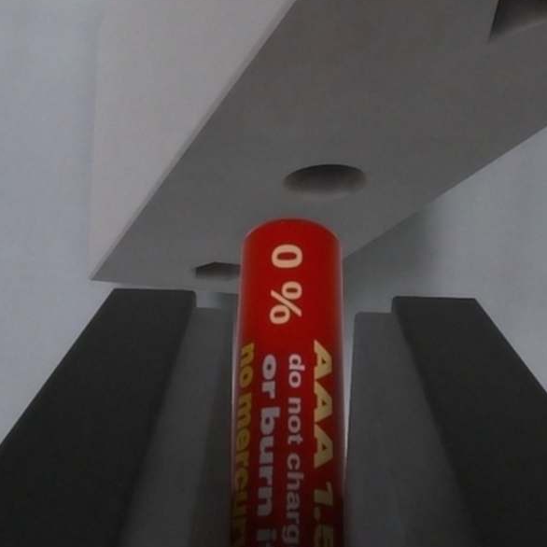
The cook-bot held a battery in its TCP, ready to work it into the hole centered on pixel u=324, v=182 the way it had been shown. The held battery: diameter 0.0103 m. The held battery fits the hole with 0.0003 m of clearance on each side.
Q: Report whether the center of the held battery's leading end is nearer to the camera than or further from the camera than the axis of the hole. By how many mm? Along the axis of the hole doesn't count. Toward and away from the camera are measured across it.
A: 15 mm nearer
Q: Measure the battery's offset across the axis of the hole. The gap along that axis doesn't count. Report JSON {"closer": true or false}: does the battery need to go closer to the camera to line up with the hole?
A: {"closer": false}
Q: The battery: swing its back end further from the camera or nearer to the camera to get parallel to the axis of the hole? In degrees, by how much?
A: 12 degrees further
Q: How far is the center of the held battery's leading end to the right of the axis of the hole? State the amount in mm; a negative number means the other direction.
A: -4
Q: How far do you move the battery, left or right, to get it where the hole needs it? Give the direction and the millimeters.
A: 4 mm right
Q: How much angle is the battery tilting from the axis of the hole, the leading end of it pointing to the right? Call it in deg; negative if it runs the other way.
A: +3
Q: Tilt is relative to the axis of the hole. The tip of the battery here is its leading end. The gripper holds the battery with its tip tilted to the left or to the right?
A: The tip is tilted to the right.
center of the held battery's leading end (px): (291, 240)
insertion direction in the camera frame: [-0.04, -0.94, 0.34]
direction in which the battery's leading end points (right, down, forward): [0.03, -0.85, 0.53]
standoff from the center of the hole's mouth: 13 mm
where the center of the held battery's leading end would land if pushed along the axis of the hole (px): (286, 129)
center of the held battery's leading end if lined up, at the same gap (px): (331, 280)
